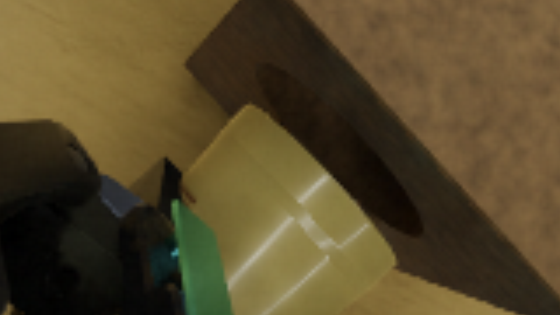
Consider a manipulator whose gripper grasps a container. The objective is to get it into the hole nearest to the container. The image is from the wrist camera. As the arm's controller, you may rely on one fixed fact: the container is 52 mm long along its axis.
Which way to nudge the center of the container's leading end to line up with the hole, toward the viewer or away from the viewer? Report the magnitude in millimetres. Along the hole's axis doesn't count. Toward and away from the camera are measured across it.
Hard to tell from this view: somewhere between 9.0 mm toward and 7.0 mm away. A closer look or another angle would help.

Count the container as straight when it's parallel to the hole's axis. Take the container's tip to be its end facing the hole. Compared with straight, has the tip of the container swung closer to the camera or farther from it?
closer

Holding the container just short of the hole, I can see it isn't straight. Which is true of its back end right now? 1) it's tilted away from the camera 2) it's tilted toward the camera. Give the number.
1

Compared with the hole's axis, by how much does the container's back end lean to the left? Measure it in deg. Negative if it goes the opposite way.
0
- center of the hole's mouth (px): [334, 149]
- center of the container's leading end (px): [319, 182]
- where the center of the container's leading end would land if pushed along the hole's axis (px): [345, 156]
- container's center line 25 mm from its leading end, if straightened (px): [232, 269]
